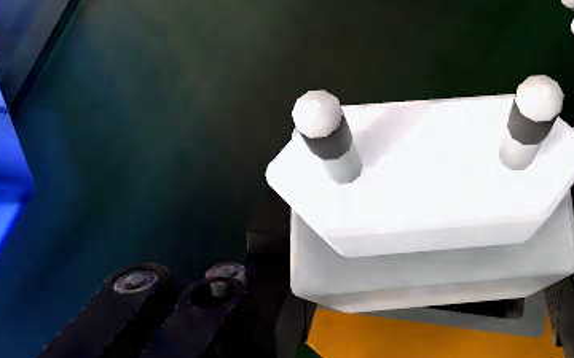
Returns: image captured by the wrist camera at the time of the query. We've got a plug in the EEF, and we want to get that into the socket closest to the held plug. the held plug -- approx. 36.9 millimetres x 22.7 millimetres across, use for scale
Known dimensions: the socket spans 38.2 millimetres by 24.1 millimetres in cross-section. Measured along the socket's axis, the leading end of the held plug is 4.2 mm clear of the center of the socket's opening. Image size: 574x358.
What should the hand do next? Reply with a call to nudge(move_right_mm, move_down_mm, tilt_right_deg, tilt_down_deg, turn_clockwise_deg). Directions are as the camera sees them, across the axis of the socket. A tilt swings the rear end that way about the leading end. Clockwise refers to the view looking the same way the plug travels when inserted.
nudge(0.5, -0.4, 1, -2, 12)

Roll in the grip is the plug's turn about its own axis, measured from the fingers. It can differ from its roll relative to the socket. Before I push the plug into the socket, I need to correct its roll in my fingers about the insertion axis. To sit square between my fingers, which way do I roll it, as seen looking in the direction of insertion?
Clockwise
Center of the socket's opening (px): (435, 247)
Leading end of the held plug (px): (433, 245)
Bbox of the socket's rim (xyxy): [332, 178, 532, 320]
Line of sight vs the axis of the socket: 10°
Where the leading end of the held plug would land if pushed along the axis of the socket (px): (433, 249)
